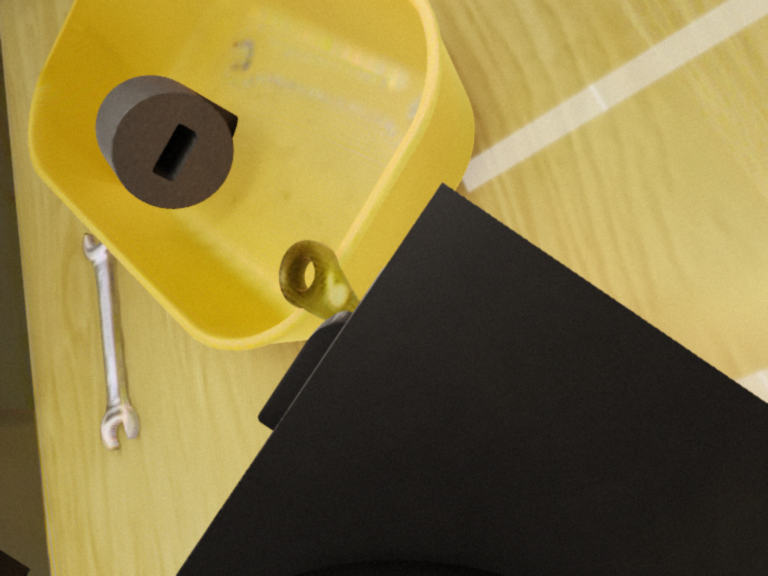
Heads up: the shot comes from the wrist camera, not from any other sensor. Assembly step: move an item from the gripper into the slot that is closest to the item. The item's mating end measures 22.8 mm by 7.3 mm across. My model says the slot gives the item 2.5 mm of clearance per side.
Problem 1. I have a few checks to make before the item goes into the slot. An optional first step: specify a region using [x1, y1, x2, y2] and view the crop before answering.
[80, 50, 380, 350]
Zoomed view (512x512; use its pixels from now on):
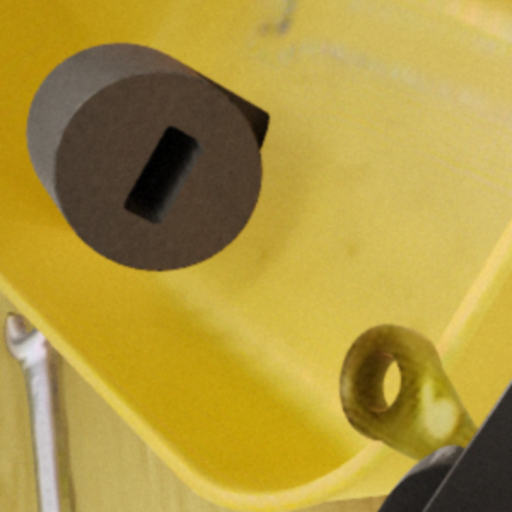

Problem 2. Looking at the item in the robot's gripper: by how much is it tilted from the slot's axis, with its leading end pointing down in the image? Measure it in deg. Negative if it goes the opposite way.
-10.1

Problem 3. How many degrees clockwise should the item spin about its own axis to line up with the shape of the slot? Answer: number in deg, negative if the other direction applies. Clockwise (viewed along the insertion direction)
+8.7

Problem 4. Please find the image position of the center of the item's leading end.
(358, 351)

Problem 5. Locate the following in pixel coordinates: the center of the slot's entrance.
(164, 176)

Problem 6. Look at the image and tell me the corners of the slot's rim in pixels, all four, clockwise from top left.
(168, 123), (206, 145), (160, 226), (121, 208)

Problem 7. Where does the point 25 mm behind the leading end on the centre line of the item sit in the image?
(431, 423)

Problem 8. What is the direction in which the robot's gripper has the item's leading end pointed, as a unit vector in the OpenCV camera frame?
[-0.64, -0.57, 0.52]

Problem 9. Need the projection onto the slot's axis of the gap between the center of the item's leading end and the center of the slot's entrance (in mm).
123 mm

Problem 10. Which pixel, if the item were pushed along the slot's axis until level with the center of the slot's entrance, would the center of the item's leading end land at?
(173, 169)

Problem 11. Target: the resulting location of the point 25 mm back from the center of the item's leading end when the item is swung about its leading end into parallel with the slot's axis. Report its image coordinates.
(418, 410)

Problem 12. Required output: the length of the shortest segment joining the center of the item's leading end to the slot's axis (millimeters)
3 mm
